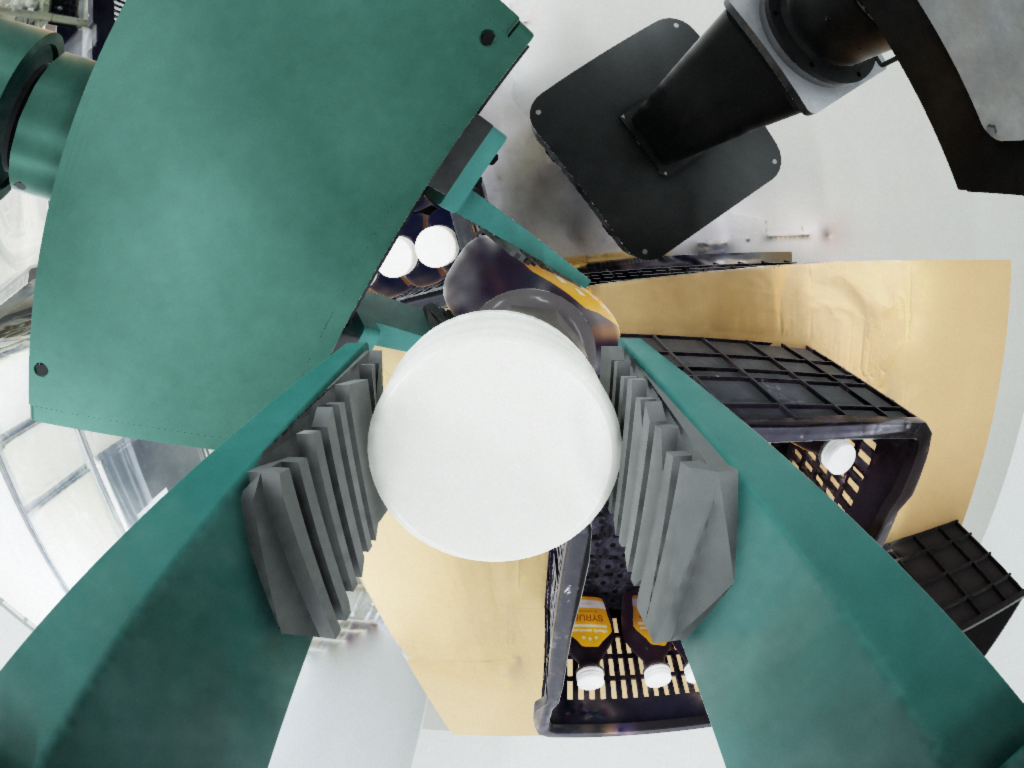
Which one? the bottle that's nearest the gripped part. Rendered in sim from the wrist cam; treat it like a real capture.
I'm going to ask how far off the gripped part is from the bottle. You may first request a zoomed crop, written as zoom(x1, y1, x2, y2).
zoom(350, 180, 680, 510)
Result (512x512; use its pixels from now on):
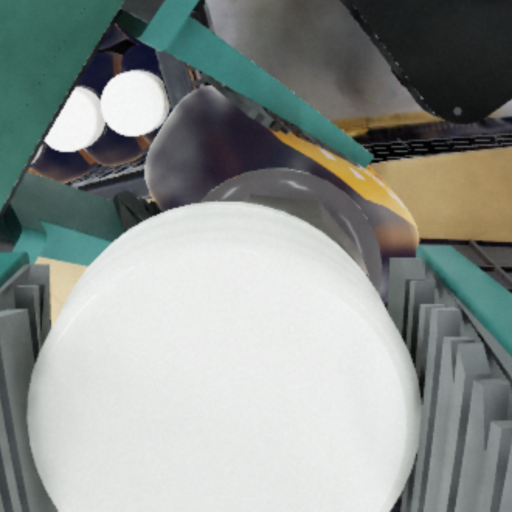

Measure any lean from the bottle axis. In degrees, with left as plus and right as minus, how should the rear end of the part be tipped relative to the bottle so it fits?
+6°

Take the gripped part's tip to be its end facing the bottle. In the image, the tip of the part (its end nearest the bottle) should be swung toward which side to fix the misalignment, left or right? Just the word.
right

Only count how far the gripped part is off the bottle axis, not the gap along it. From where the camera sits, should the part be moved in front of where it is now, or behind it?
behind

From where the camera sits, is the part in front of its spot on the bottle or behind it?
in front

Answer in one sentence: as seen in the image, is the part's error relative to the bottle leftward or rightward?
Its error is leftward.

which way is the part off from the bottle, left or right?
left
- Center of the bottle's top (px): (274,304)
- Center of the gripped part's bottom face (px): (224,362)
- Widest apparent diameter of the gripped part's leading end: 322 px
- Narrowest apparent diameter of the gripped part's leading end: 297 px
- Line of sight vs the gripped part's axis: 23 degrees
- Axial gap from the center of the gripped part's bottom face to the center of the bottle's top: 35 mm
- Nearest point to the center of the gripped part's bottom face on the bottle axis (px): (262,402)
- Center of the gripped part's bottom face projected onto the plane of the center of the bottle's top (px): (247,275)
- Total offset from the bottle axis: 6 mm
